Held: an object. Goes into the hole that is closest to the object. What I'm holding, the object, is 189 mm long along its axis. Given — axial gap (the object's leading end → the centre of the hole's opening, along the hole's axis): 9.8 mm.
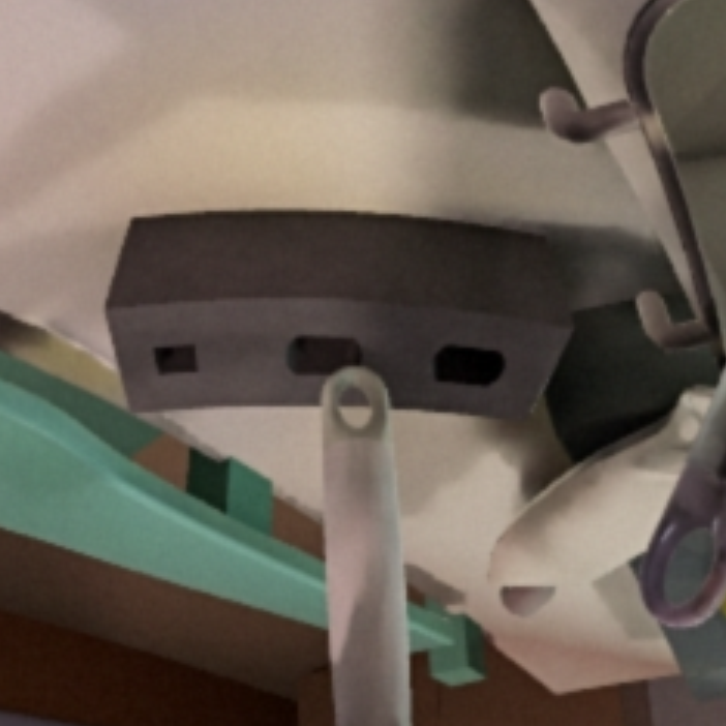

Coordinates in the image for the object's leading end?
(352, 372)
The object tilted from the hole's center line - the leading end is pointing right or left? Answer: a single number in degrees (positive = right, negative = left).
-1
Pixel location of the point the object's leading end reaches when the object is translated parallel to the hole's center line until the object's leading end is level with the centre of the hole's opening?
(351, 343)
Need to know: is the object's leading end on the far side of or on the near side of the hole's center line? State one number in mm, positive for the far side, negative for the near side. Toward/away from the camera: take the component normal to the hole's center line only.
-4.0
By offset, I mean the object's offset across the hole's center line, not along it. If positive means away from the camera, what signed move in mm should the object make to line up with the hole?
+4.0 mm
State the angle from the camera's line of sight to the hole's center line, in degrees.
43°
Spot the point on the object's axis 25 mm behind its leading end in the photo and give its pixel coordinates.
(358, 459)
